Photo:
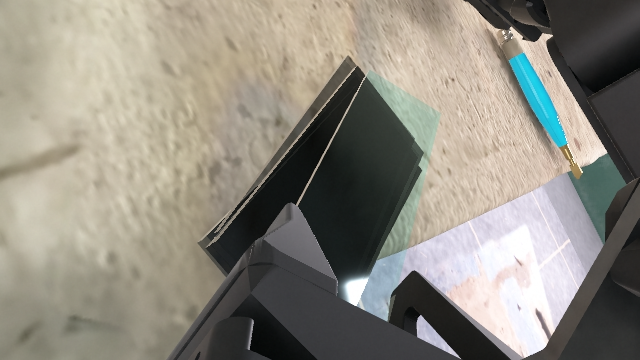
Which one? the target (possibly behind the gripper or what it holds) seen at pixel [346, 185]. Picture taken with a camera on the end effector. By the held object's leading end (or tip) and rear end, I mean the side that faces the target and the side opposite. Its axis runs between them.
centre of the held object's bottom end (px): x=373, y=170
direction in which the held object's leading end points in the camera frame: [-0.53, 0.57, 0.63]
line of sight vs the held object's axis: 56°
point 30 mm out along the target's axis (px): x=397, y=159
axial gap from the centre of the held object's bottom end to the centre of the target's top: 13.0 mm
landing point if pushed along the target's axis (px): x=352, y=181
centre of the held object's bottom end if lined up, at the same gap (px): x=367, y=174
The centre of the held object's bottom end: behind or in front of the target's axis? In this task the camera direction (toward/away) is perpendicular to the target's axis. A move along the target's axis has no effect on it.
behind
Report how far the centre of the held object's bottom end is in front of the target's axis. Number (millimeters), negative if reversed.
-6.0
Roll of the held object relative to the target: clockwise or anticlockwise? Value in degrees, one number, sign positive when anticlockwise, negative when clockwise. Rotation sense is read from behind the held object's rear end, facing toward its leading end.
4
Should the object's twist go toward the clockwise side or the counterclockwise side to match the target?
clockwise
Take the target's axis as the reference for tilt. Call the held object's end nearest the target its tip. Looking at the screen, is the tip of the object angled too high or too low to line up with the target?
Too low
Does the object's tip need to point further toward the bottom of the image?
No
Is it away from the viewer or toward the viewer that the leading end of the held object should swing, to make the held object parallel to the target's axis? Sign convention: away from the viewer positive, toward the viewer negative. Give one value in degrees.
-3
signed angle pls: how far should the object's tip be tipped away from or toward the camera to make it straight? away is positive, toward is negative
-3°
